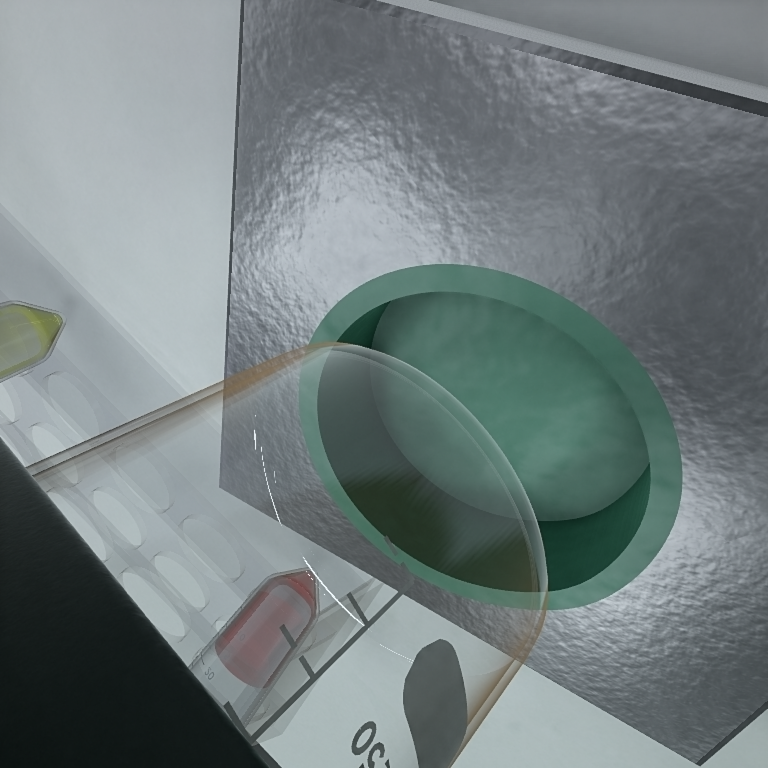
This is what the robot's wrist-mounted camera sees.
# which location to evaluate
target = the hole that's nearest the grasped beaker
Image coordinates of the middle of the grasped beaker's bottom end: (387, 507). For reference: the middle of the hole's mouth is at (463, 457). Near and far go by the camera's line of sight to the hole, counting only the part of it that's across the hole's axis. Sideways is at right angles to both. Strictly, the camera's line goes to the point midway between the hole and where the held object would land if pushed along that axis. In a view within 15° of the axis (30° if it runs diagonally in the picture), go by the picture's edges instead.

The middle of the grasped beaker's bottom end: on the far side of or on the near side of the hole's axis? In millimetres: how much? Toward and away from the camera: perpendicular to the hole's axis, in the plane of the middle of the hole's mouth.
4.0 mm to the far side
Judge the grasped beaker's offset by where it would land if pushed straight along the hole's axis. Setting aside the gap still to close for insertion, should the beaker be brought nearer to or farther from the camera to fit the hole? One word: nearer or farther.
nearer
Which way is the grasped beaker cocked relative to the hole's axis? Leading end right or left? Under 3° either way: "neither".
Right
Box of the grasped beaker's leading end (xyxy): [270, 342, 550, 659]
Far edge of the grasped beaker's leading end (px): (339, 584)
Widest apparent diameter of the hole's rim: 355 px
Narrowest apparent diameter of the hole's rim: 271 px
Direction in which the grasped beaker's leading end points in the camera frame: [0.64, -0.37, 0.67]
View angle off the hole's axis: 40°
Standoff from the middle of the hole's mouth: 20.5 mm
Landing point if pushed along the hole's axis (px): (429, 451)
